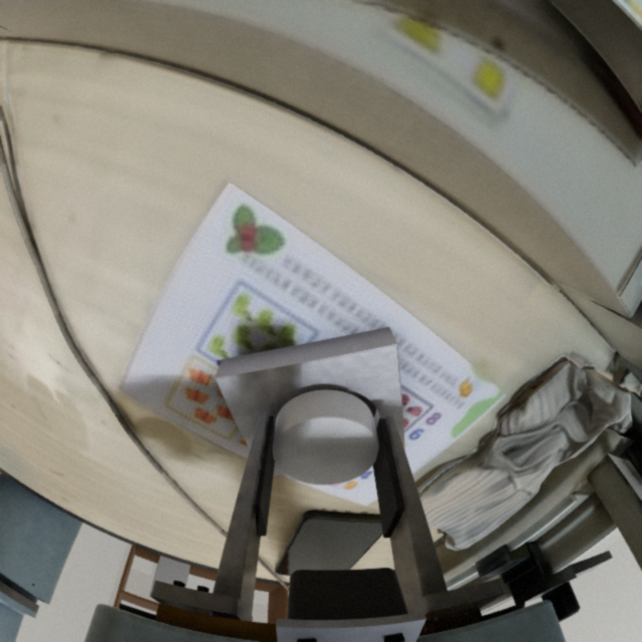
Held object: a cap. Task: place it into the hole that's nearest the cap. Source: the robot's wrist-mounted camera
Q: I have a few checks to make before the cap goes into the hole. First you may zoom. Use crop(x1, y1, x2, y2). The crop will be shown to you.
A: crop(190, 310, 400, 520)
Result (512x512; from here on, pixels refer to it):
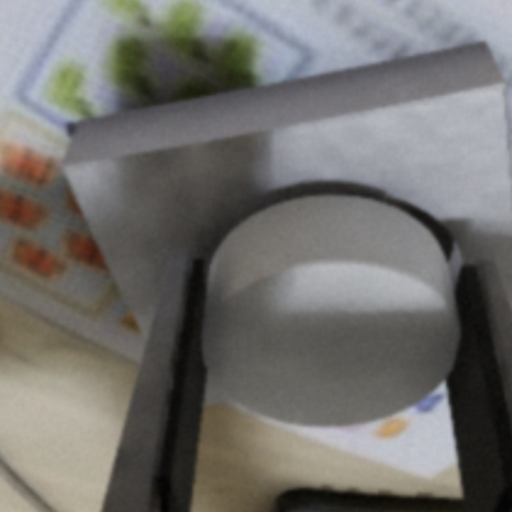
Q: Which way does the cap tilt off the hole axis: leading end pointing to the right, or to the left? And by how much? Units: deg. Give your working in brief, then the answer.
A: Leading end at (328, 288)
10 mm back along its center line: (330, 321)
If it were straight, that would be at (331, 321)
The difference has a component of 0.6 px to the left
At about 4.81 px/mm, that's 0.6 / 4.81 = 0.1 mm
Its tail end leans asin(0.1 / 10) = 1° that way, so its leading end points to the right
Answer: right, 1°
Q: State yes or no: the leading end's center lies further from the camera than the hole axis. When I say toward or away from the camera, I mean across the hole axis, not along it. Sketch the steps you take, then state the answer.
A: Leading end at (328, 288), hole at (344, 285)
Gap along the axis ≈ 5.4 mm
Pushed straight in, it lands at (327, 271)
Its miss has a component of 15.8 px nearer to the camera
Scale that way ≈ 3.11 px/mm
Offset = 15.8 / 3.11 = 5.1 mm
Answer: no
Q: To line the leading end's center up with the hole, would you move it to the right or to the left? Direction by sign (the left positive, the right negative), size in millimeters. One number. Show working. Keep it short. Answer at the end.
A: Leading end at (328, 288), hole at (344, 285)
Gap along the axis ≈ 5.4 mm
Pushed straight in, it lands at (327, 271)
Its miss has a component of 15.6 px to the left
Scale that way ≈ 4.44 px/mm
Offset = 15.6 / 4.44 = 3.5 mm
Answer: -3.5
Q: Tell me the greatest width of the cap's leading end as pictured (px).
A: 239 px
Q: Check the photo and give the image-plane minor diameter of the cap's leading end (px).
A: 167 px
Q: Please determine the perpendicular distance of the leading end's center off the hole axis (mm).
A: 6.2 mm
